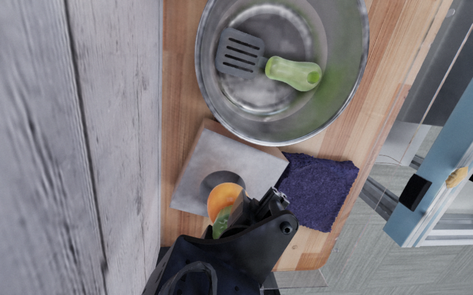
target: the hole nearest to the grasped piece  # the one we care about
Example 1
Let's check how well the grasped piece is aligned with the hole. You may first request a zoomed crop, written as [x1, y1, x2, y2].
[180, 150, 280, 250]
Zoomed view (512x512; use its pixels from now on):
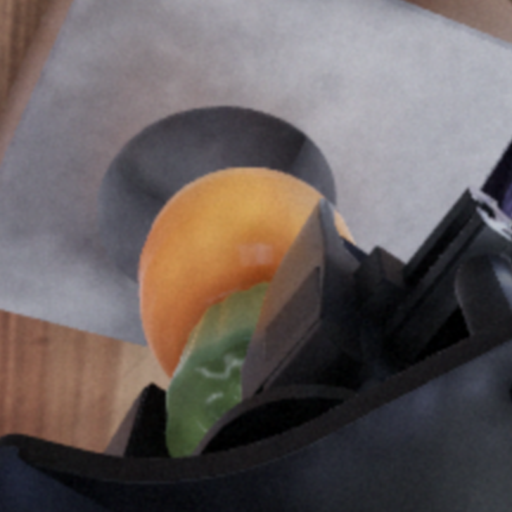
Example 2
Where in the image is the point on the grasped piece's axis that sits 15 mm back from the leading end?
[253, 300]
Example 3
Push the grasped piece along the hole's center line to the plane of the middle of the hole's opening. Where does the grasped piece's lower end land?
[243, 246]
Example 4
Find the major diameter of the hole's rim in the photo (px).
241
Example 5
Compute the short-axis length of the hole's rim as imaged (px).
196
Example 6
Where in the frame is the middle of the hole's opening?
[218, 209]
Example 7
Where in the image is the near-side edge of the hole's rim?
[202, 106]
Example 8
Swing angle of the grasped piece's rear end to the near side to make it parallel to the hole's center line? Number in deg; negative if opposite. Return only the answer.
-8
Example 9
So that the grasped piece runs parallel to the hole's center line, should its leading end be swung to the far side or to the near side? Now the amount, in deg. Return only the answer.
8 deg to the near side
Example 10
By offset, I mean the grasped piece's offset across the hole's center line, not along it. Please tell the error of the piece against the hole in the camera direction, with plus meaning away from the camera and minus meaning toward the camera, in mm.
+9 mm
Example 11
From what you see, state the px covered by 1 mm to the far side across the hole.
4.5
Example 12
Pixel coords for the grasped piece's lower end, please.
[244, 252]
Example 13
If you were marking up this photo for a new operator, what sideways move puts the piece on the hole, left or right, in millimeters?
Left, 4 mm
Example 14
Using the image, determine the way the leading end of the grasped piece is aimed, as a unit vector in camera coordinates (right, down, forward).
[-0.14, -0.29, 0.95]
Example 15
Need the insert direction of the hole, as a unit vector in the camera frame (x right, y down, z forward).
[-0.15, -0.41, 0.90]
